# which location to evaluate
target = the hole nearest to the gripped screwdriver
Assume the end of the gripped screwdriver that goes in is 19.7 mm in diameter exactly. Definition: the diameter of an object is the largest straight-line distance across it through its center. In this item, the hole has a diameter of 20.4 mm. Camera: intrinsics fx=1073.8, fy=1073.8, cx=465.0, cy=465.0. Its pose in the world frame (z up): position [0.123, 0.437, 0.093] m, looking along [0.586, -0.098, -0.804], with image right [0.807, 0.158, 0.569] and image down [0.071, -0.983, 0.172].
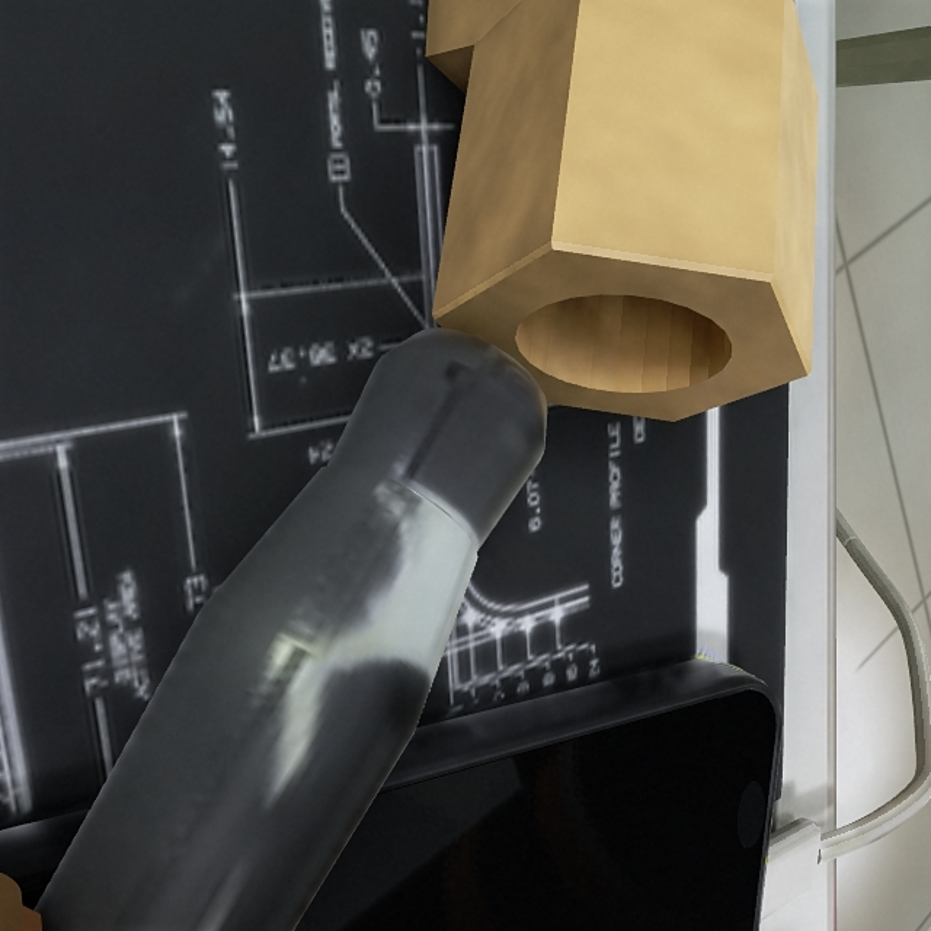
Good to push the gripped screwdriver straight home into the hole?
Not yet. Swing the gripped screwdriver's back end 19 degrees right and 6 degrees to the far side, pivoting on its leading end. Move the gripped screwdriver 13.7 mm right and 4.6 mm to the near side. Then guide it straight in.
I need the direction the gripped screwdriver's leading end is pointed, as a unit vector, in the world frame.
[0.53, 0.82, -0.20]
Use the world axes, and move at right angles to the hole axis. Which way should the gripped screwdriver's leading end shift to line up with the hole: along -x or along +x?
+x
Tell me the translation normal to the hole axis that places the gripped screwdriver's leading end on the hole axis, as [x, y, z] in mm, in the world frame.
[7.8, 2.6, 11.8]
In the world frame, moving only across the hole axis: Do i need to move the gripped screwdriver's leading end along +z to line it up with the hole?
yes
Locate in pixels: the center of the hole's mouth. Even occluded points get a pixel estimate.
[622, 348]
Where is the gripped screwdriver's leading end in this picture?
[477, 379]
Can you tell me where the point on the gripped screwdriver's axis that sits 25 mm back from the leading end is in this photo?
[354, 592]
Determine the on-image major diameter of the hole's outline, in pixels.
217 px
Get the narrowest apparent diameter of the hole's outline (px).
97 px
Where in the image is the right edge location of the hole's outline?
[730, 359]
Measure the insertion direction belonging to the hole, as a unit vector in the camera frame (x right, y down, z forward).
[0.13, -0.93, 0.33]
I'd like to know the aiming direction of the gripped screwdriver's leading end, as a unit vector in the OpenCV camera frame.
[0.45, -0.80, 0.39]
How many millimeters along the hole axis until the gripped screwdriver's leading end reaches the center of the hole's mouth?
2.8 mm
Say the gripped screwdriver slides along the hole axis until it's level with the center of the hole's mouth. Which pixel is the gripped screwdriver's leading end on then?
[480, 353]
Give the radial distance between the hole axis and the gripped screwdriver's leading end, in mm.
14.4 mm
